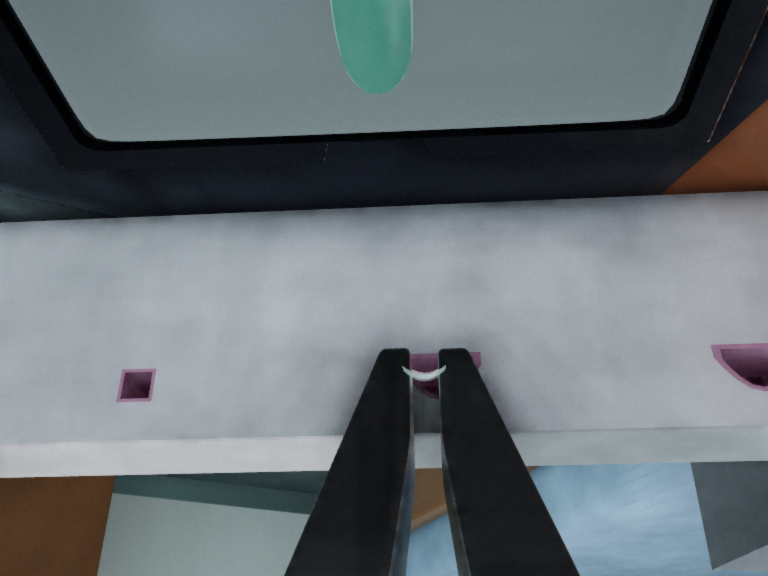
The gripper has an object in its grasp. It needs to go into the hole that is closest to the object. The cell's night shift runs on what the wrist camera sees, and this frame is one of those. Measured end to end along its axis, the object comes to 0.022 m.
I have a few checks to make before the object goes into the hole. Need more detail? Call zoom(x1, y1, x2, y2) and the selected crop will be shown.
zoom(340, 220, 540, 420)
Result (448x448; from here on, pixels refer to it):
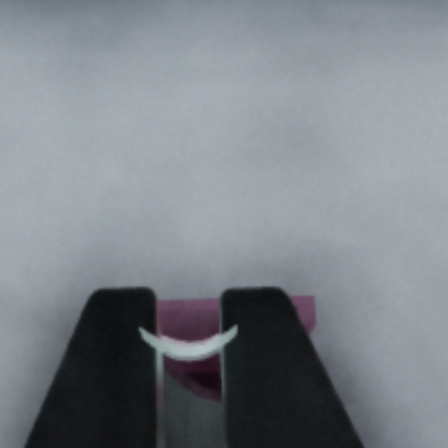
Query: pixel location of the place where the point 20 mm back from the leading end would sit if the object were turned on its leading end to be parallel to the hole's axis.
(185, 203)
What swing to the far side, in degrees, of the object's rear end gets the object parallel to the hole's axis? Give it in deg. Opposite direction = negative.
+25
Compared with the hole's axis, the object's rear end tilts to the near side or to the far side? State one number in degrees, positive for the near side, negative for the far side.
+25
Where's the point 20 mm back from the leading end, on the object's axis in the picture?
(188, 346)
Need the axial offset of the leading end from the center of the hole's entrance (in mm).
1.1 mm
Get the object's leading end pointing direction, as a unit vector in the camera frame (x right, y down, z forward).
[0.06, 0.10, 0.99]
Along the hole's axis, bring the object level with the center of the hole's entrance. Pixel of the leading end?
(192, 349)
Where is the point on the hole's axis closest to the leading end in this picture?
(225, 343)
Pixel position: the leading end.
(192, 343)
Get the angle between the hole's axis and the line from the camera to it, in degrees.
24°
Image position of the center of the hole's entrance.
(225, 350)
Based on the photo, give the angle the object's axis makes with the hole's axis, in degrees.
25°
